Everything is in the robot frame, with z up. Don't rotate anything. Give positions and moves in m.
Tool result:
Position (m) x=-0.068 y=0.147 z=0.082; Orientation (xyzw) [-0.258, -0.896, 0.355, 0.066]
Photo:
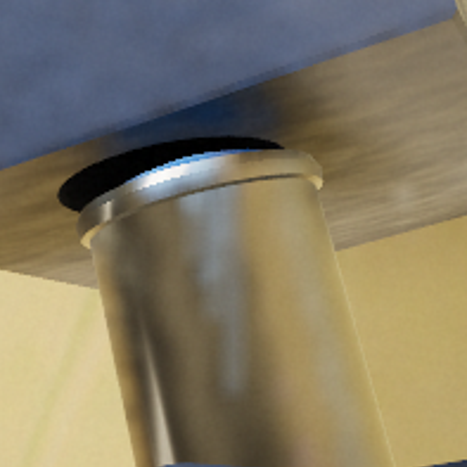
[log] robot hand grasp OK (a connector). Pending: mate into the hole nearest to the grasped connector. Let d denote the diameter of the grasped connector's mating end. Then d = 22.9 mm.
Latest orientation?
[-0.258, -0.896, 0.355, 0.066]

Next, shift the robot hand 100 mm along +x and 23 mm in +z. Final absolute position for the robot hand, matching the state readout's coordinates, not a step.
x=0.032 y=0.147 z=0.105
